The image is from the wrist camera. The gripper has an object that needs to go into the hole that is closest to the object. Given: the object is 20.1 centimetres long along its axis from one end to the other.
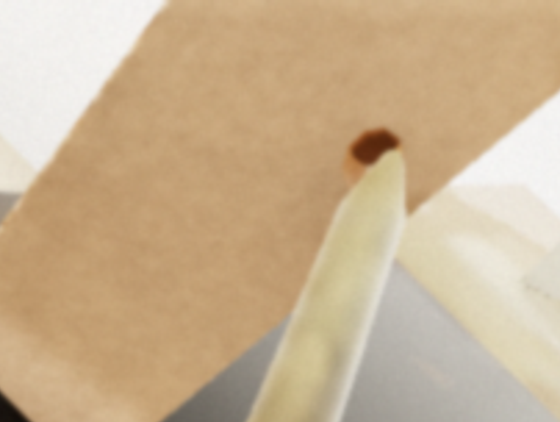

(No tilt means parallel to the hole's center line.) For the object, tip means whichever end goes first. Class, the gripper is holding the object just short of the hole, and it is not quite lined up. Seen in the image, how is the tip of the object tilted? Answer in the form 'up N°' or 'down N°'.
up 12°

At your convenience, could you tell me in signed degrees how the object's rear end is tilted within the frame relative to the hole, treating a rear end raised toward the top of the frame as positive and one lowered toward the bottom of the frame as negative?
-12°

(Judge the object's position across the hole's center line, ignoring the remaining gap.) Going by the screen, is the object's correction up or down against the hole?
The correction is down on the screen.

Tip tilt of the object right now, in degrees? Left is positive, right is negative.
-5°

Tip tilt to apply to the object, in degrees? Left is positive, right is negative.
+5°
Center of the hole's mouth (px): (372, 163)
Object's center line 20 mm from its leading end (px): (351, 273)

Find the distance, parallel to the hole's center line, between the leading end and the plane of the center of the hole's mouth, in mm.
Can't tell exactly from nearly end-on: probably 26 to 39 mm. A side view would help.
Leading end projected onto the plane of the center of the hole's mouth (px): (394, 104)
